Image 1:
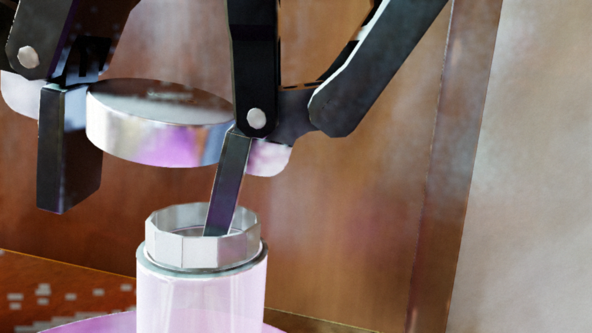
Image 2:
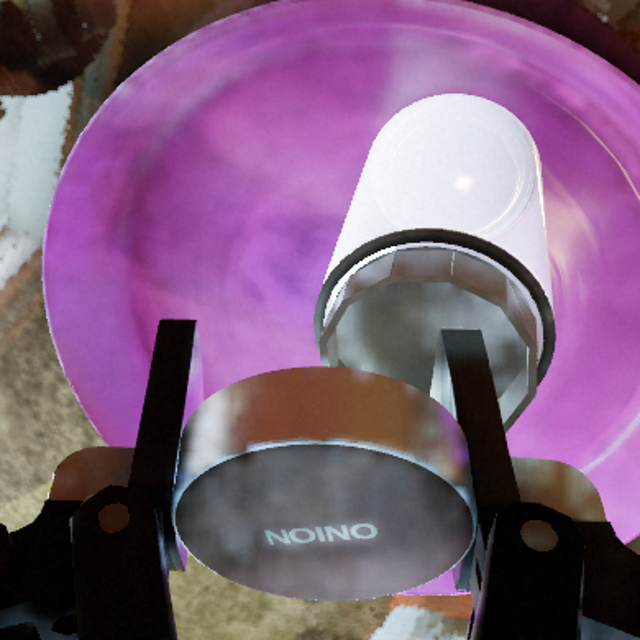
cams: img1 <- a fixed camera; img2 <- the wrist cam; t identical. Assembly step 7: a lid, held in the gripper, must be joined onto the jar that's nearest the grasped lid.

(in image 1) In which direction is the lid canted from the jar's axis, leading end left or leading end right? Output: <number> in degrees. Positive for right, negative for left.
-6

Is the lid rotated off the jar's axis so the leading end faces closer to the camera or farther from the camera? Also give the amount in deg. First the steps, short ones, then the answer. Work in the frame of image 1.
If it were straight, the lid would be seen about 84° from end-on
It's seen about 67° from end-on
Its rear end leans 84 - 67 = 17° closer to the camera, so its leading end points farther from the camera
Answer: farther, 17°

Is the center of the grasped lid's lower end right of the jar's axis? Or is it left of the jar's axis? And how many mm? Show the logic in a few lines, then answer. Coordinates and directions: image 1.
Leading end at (166, 136), jar at (206, 217)
Gap along the axis ≈ 26.7 mm
Pushed straight on, it lands at (165, 215)
Its miss has a component of 41.0 px left
Scale that way ≈ 3.13 px/mm
Offset = 41.0 / 3.13 = 13.1 mm
Answer: left, 13.1 mm
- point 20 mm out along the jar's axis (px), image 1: (208, 159)
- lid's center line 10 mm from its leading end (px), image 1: (169, 106)
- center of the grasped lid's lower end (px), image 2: (321, 458)
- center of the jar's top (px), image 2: (424, 367)
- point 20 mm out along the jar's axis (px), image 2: (414, 440)
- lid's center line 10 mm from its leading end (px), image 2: (321, 515)
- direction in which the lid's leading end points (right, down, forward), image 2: [0.09, -0.69, 0.72]
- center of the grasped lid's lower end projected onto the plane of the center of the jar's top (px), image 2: (347, 360)

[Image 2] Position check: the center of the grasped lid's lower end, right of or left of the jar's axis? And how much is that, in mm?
left, 13.3 mm

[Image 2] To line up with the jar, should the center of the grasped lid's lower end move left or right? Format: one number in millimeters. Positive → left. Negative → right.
-13.3
